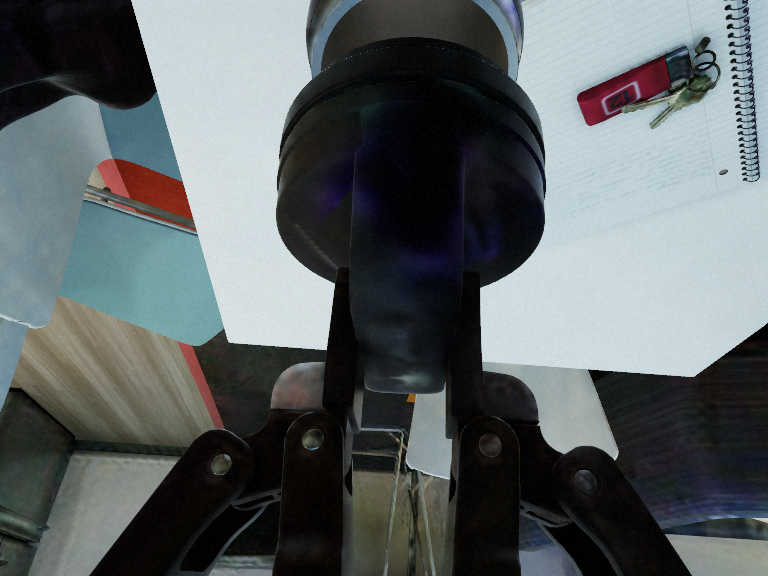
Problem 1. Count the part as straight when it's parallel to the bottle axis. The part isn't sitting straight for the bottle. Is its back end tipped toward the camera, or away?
Away
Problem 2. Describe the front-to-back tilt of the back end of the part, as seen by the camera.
Leaning away from the camera
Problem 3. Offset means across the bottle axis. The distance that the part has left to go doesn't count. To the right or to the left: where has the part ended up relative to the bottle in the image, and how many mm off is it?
To the left, 0.8 mm
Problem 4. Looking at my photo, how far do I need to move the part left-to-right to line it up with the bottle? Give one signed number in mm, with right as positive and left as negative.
+0.8 mm
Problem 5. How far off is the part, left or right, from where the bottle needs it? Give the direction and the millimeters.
0.8 mm left
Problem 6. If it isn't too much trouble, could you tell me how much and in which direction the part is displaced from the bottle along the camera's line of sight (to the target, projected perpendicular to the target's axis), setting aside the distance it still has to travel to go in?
12.1 mm toward the camera
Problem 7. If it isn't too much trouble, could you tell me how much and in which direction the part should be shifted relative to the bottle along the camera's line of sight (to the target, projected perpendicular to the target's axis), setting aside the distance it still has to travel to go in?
12.1 mm away from the camera
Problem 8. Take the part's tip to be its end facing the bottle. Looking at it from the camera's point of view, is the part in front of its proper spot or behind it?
front
